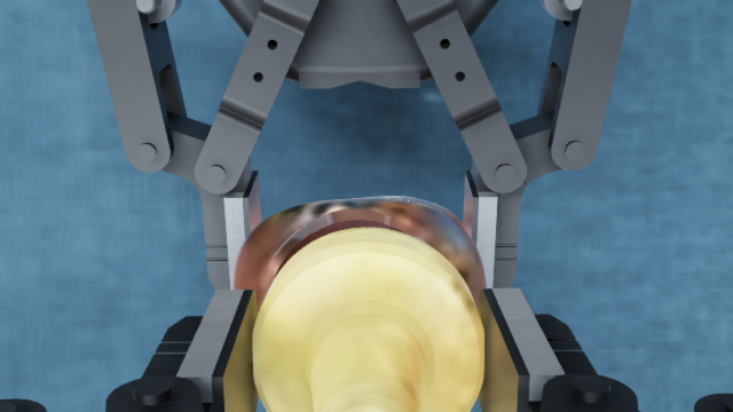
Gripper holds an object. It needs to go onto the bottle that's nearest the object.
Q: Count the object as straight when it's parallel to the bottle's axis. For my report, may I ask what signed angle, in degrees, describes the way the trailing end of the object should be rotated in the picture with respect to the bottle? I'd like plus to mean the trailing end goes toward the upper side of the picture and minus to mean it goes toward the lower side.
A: +9°

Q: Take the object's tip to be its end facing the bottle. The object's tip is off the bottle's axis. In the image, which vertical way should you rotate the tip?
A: Down

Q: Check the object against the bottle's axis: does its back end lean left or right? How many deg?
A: 0°

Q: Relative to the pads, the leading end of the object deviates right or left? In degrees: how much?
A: 1° right

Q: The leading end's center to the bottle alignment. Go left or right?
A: left

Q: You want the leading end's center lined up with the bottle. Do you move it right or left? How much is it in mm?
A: 1.9 mm left

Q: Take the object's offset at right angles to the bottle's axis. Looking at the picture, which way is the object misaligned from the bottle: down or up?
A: Down

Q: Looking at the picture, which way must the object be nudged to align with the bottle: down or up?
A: Up
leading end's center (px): [368, 333]
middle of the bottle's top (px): [358, 312]
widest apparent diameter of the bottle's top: 184 px
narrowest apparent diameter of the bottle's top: 180 px
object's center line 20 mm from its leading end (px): [368, 369]
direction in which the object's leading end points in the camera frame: [0.00, -0.15, 0.99]
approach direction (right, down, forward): [0.00, 0.01, 1.00]

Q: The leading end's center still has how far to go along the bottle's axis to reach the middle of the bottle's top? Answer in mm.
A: Hard to tell from nearly end-on: roughly 1 to 19 mm. A look from the side would help.
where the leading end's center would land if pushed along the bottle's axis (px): [368, 328]
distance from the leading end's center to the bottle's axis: 3.7 mm
